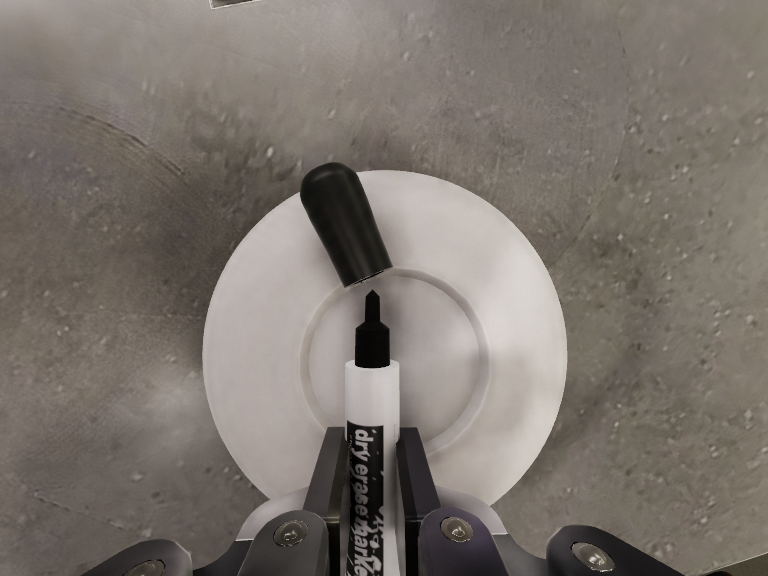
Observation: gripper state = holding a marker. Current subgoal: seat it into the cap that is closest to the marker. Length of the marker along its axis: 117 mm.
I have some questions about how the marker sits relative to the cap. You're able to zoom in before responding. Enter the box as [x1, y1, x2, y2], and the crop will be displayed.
[310, 210, 470, 370]
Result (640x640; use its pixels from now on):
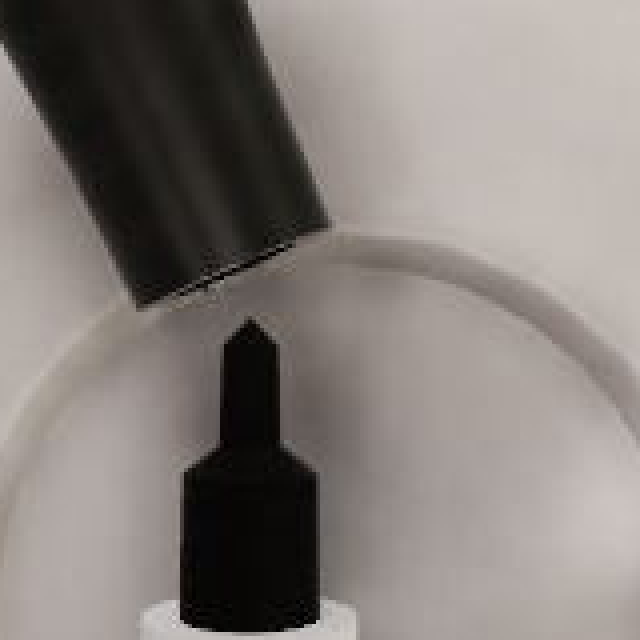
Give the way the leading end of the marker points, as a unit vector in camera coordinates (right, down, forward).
[0.00, -1.00, 0.00]
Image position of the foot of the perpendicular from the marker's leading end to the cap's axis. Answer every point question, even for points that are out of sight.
(256, 315)
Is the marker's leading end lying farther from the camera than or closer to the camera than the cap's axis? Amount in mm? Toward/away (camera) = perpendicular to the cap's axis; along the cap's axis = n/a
Can't tell exactly from this view: somewhere between 17.0 mm closer and 9.0 mm farther. I'd look again from closer, or from another side.
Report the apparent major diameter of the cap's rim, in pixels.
138 px
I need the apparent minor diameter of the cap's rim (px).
7 px
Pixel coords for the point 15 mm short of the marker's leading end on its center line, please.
(249, 530)
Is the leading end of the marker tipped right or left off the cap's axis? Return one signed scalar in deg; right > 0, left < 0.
24
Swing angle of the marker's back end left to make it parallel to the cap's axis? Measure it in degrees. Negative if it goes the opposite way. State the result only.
-24
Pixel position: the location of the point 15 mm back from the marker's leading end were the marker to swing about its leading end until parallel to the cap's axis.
(336, 512)
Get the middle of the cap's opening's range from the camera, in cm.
9.6 cm
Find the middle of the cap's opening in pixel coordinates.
(235, 269)
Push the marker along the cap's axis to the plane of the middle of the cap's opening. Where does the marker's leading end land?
(228, 267)
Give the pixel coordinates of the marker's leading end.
(250, 316)
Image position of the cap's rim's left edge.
(172, 298)
